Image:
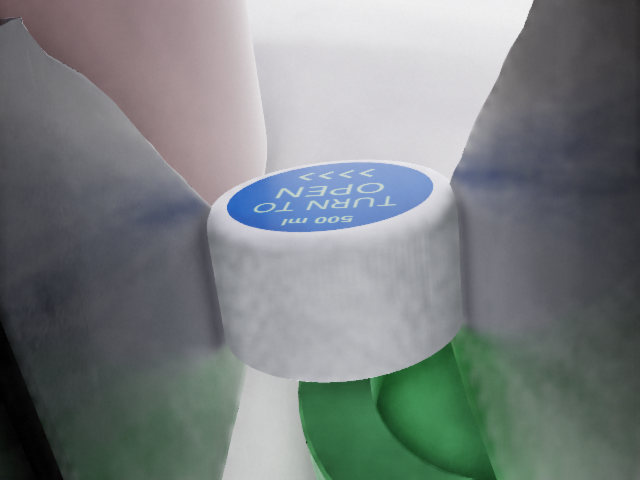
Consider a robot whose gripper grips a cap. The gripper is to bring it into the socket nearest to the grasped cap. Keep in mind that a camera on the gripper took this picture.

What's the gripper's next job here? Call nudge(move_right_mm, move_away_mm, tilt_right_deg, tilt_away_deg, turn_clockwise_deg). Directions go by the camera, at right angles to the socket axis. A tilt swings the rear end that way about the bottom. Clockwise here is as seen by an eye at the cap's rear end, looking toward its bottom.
nudge(18.0, 2.1, 0, -22, 0)
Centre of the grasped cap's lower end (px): (343, 315)
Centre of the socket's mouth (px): (482, 374)
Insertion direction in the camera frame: [0.13, 0.71, 0.69]
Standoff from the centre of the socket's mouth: 17.4 mm
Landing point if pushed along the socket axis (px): (356, 392)
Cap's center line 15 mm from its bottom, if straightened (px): (328, 229)
